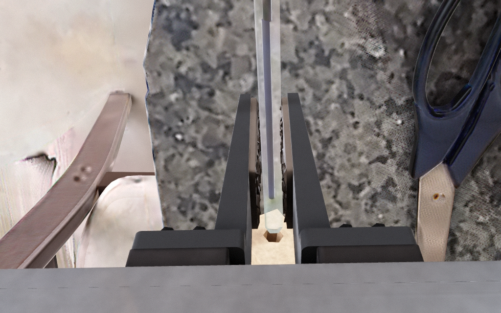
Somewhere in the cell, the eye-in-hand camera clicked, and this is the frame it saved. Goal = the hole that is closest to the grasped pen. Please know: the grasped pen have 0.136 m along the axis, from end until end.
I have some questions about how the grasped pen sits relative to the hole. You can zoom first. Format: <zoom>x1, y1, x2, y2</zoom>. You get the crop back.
<zoom>220, 180, 320, 280</zoom>
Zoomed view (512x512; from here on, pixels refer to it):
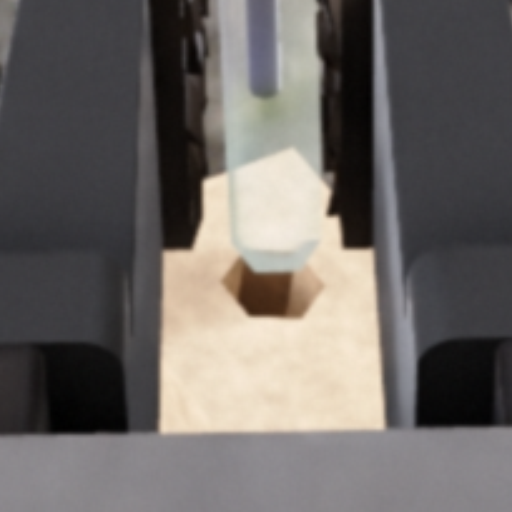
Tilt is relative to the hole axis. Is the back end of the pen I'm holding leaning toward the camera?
Yes.
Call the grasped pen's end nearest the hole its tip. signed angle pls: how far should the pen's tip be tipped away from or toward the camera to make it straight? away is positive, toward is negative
-4.6°
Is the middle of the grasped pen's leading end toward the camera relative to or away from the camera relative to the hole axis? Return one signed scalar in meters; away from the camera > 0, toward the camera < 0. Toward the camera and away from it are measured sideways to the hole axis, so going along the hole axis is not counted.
0.001
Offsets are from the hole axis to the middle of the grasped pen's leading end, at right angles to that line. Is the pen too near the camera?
No
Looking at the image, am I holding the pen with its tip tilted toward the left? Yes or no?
No
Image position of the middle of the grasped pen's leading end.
[276, 242]
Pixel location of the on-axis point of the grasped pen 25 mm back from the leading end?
[269, 46]
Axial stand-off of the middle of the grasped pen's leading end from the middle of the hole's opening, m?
0.004 m
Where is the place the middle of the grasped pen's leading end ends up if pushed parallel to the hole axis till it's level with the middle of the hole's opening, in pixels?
[271, 271]
